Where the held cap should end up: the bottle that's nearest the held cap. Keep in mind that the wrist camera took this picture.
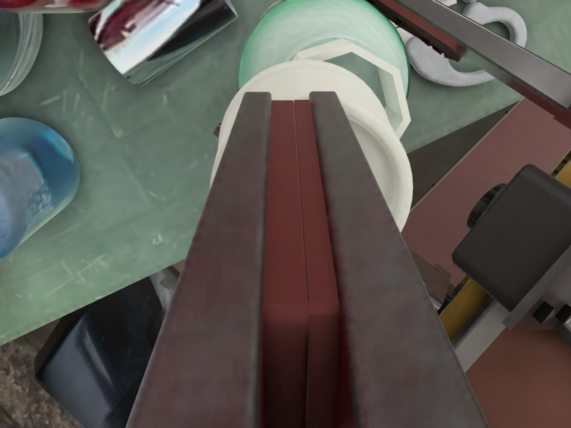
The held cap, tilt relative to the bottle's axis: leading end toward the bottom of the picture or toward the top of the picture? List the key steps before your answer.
Leading end at (304, 144)
10 mm back along its center line: (306, 161)
If it were straight, that would be at (307, 158)
The difference has a component of 3.3 px toward the bottom of the picture
At about 5.73 px/mm, that's 3.3 / 5.73 = 0.6 mm
Its tail end leans asin(0.6 / 10) = 3° that way, so its leading end points toward the top of the picture
Final answer: Up

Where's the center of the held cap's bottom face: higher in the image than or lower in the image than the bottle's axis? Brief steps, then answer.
Leading end at (304, 144), bottle at (343, 114)
Gap along the axis ≈ 4.0 mm
Pushed straight on, it lands at (303, 139)
Its miss has a component of 24.9 px toward the bottom of the picture
Scale that way ≈ 5.18 px/mm
Offset = 24.9 / 5.18 = 4.8 mm
Final answer: Lower

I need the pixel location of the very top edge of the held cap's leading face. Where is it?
(305, 58)

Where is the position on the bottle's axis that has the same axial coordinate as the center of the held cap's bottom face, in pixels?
(346, 118)
